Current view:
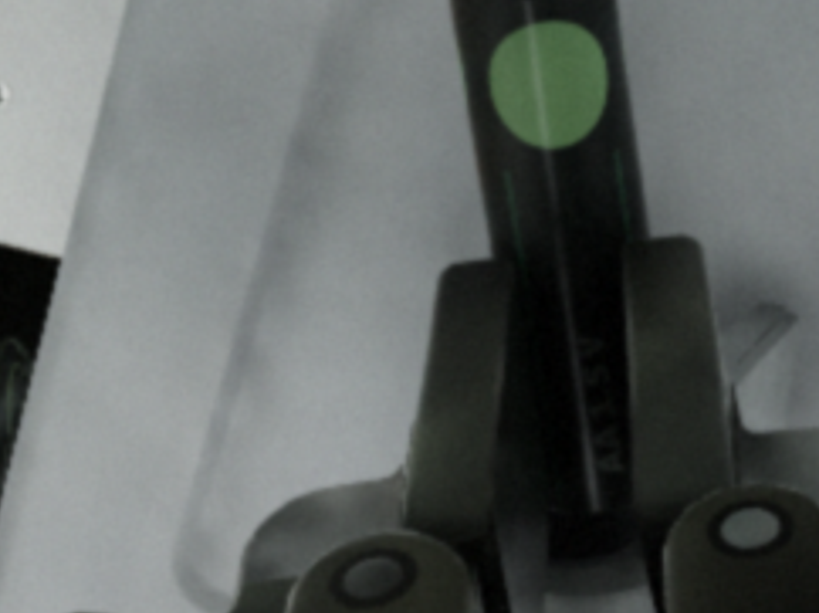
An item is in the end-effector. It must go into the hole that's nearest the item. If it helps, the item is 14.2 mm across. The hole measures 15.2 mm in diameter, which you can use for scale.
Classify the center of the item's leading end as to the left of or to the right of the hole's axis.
Right
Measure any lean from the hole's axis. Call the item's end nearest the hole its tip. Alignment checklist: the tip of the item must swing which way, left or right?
left
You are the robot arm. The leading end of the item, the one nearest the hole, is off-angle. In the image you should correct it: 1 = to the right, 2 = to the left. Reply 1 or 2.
2
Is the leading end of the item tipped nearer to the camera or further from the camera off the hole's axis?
Nearer
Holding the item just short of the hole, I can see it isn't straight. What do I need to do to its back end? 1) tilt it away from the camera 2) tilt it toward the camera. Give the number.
2
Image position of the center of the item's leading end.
(607, 478)
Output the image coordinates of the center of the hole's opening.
(564, 507)
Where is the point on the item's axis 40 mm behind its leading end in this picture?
(544, 69)
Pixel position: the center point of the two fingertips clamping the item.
(585, 345)
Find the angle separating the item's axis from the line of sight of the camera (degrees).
59°
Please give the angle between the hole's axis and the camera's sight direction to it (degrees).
55°
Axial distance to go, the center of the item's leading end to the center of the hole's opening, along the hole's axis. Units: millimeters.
3.3 mm
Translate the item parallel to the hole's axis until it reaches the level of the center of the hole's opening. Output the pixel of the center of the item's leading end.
(603, 509)
